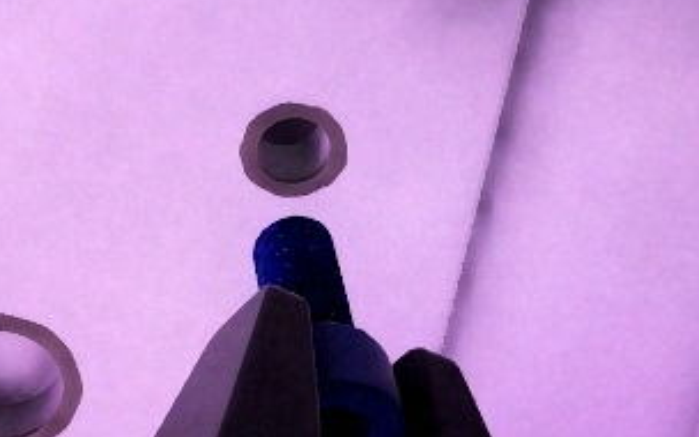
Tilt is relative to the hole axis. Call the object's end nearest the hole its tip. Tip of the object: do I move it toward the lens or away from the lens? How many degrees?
Away from the lens, 3°
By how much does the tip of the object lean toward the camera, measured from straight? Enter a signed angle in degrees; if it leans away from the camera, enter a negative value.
3°
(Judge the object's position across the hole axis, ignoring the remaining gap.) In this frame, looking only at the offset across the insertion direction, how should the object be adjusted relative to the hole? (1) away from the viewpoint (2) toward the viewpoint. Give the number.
1
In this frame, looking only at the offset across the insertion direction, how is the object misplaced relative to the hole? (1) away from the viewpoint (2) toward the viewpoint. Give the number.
2
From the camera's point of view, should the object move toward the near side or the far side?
Toward the far side.
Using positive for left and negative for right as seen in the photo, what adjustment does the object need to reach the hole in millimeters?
-2.2 mm
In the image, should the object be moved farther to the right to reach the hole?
Yes
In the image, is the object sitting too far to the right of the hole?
No
